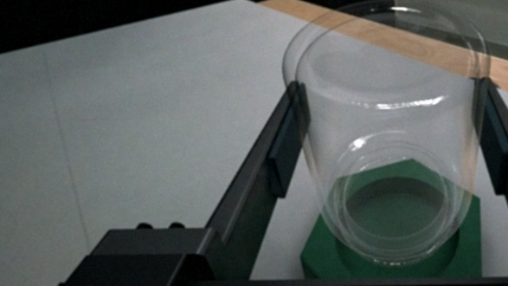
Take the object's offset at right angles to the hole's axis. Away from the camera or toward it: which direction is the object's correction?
Toward the camera.
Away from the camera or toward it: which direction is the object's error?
Away from the camera.
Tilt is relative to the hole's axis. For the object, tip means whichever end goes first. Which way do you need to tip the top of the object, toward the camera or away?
away
